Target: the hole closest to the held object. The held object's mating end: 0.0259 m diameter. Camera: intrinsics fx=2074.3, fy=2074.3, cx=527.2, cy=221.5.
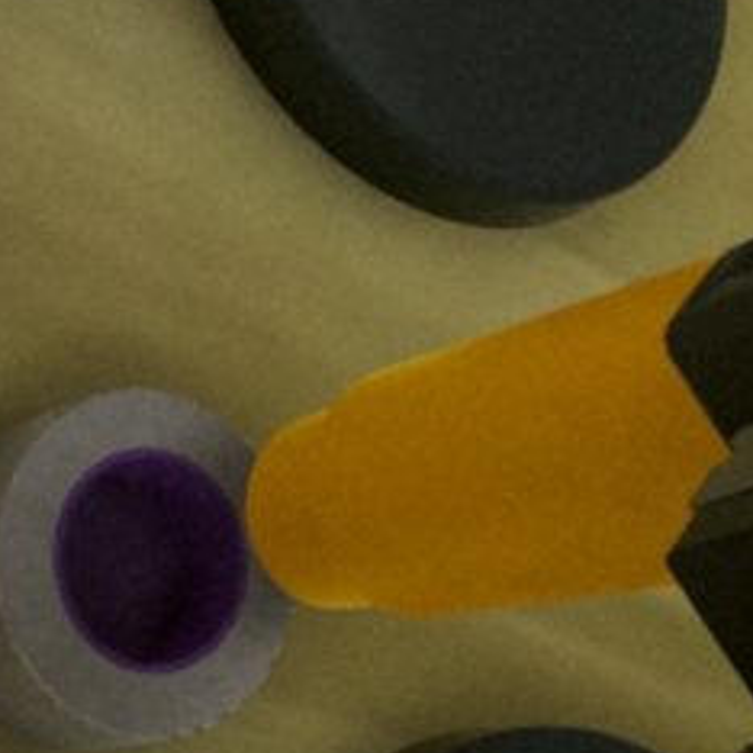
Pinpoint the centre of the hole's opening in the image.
(153, 559)
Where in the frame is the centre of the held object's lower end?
(324, 512)
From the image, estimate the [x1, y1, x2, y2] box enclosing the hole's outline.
[61, 457, 240, 664]
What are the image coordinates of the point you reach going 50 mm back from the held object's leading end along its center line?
(582, 451)
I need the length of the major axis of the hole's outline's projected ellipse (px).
209 px
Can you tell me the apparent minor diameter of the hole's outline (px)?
177 px
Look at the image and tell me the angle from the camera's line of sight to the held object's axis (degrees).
36°
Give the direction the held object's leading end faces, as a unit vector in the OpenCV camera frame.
[-0.64, 0.24, 0.73]
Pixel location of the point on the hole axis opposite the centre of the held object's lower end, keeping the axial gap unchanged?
(226, 539)
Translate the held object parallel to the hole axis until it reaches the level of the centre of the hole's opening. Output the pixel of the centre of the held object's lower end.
(249, 533)
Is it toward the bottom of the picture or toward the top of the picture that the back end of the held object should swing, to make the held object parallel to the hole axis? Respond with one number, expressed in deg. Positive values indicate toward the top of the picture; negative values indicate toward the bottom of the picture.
1
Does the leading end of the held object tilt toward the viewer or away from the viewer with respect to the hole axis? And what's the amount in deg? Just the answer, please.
Away, 2°
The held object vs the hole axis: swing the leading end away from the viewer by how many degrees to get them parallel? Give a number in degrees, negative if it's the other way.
-2
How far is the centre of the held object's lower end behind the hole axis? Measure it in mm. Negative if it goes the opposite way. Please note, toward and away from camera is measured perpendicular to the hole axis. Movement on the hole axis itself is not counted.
15.5
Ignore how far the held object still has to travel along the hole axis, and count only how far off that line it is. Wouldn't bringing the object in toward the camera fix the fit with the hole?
Yes
